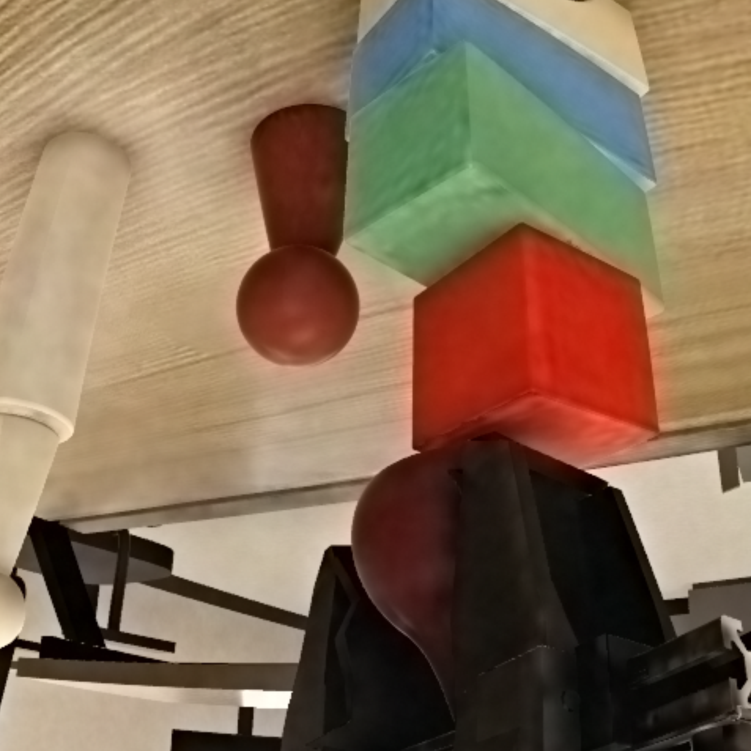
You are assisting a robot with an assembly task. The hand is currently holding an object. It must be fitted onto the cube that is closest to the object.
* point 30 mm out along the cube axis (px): (541, 629)
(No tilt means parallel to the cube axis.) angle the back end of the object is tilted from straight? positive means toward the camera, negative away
+9°
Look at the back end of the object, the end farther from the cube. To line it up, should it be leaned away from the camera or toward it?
Away
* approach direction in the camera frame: [0.04, -0.92, 0.38]
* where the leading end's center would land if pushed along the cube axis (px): (446, 455)
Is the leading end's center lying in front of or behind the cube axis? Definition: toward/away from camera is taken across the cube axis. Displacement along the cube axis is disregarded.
behind
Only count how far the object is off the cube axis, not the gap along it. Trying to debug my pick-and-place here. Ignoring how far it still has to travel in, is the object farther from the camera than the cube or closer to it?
Farther
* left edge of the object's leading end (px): (358, 503)
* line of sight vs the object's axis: 62°
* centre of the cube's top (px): (537, 444)
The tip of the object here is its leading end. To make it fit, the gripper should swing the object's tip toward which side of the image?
Right
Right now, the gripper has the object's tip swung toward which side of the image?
Left
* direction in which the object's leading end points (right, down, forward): [-0.11, -0.84, 0.53]
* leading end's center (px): (446, 489)
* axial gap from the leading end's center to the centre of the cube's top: 6.1 mm
